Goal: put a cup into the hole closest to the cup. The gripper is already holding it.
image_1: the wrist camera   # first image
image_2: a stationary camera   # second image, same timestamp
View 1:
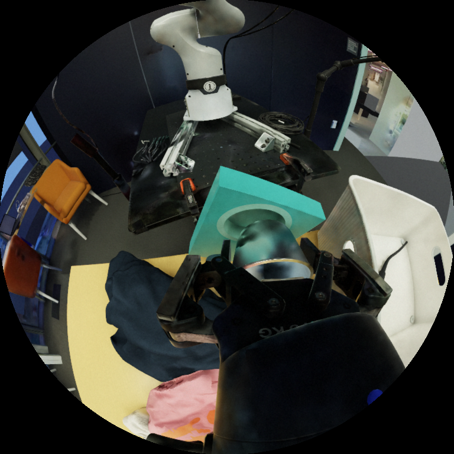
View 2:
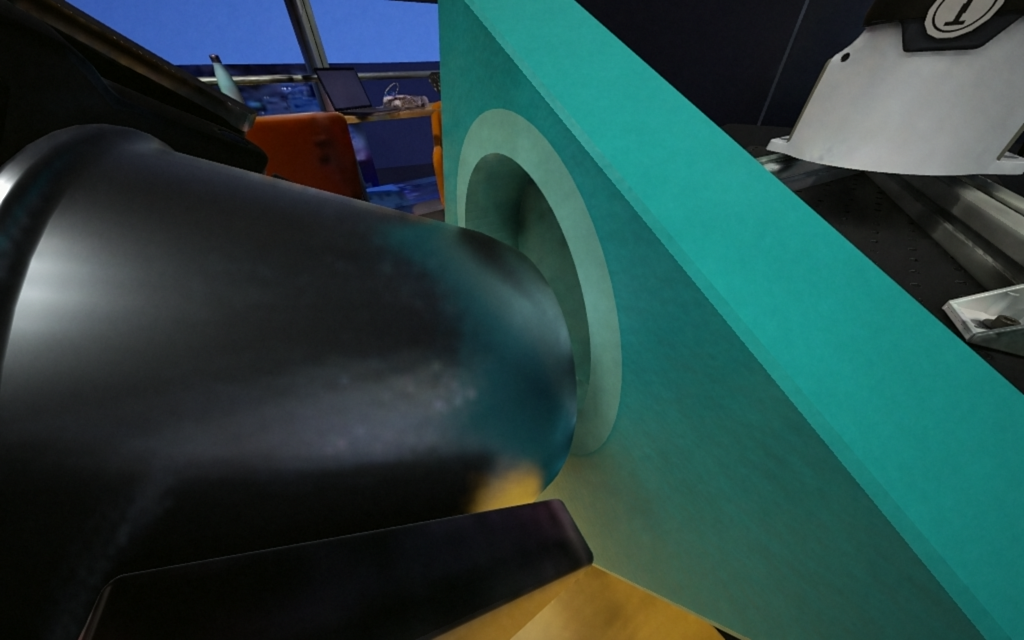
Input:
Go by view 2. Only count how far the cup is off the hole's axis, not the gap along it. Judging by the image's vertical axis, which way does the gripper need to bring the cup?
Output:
Up
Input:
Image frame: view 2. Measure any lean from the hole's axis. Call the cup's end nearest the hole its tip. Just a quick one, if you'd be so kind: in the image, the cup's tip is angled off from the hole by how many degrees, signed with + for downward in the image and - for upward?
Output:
+11°
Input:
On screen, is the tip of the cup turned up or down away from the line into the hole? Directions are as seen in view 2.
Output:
down
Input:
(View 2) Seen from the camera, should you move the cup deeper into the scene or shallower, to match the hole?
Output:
Deeper
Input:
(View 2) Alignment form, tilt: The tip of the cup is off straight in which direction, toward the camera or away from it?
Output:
The tip is off straight by 11° away from the camera.
